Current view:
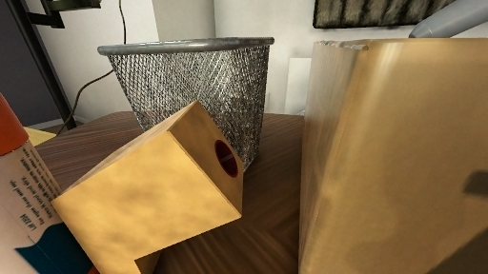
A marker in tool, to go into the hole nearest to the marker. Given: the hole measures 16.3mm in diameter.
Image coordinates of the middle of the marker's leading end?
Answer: (412, 40)
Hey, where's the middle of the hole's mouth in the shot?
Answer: (227, 158)
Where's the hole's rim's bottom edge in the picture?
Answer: (235, 174)
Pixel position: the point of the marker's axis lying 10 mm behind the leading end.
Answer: (449, 21)
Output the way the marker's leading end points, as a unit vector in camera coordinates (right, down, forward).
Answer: [-0.82, 0.40, 0.41]
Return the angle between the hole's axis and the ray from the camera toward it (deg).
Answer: 68
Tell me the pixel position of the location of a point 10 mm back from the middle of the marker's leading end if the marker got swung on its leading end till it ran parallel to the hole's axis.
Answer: (445, 23)
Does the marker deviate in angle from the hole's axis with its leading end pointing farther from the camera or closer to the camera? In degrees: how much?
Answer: 10 degrees farther
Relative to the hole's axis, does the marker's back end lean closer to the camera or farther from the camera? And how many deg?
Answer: 10 degrees closer
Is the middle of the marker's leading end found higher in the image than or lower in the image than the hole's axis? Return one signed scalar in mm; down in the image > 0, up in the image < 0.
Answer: -7.3
